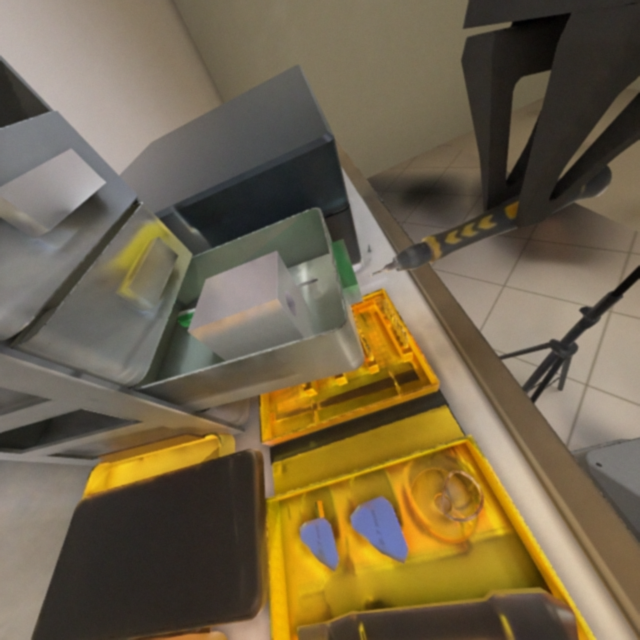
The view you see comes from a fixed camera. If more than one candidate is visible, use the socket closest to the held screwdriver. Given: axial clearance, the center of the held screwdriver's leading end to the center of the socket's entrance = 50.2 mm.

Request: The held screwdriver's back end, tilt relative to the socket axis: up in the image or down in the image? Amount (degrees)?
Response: up, 3 deg
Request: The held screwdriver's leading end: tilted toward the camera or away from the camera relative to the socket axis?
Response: toward
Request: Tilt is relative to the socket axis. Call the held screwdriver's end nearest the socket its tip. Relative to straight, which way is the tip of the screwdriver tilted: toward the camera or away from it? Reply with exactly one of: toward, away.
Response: toward
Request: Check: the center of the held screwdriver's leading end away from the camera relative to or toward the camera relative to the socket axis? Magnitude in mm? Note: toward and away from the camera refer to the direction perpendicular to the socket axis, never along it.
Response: Unclear from this view: probably between 7.0 mm toward and 3.0 mm away. I'd look again from closer, or from another side.
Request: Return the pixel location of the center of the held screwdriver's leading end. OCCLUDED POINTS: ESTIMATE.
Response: [369, 276]
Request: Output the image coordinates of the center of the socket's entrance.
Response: [291, 303]
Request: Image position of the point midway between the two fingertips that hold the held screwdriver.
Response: [510, 218]
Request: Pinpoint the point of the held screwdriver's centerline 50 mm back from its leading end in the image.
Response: [449, 241]
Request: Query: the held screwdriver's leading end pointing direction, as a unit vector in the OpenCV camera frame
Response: [-0.92, 0.39, 0.05]
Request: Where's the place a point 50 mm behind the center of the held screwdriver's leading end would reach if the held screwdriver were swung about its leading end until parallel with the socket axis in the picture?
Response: [456, 244]
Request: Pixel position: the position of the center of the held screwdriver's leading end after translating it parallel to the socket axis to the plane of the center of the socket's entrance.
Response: [291, 303]
